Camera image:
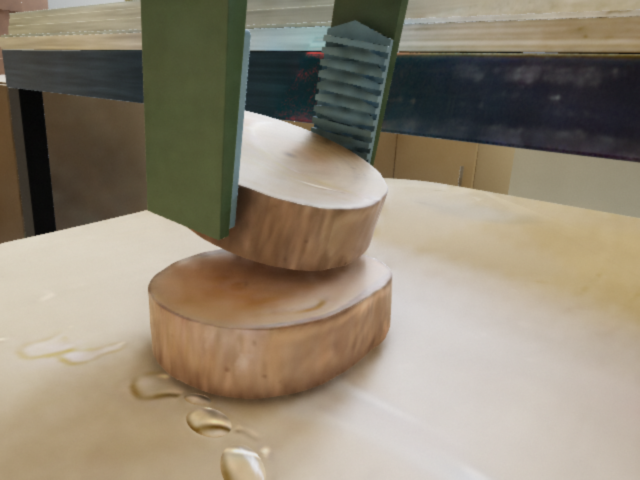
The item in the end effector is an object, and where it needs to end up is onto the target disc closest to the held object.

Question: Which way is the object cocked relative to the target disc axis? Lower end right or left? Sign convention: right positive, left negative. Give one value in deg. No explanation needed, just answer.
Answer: -15
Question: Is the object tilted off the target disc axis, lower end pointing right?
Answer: No
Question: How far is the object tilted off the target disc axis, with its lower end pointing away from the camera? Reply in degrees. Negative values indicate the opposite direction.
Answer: 11
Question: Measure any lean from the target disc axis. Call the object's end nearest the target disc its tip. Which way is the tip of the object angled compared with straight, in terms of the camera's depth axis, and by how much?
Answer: Away from the camera, 11°
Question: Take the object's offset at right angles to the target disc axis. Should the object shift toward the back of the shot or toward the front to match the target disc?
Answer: Toward the front
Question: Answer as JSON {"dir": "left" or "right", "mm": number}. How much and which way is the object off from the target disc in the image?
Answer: {"dir": "left", "mm": 5}
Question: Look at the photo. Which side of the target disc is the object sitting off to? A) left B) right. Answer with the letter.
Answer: A
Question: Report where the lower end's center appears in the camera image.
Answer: (264, 205)
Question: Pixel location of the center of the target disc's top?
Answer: (278, 276)
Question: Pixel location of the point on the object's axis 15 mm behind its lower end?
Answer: (277, 162)
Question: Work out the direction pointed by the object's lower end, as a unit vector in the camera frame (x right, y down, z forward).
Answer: [-0.32, 0.85, 0.42]
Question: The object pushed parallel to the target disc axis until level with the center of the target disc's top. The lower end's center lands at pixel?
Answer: (263, 249)
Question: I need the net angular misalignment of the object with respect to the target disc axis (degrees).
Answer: 18°
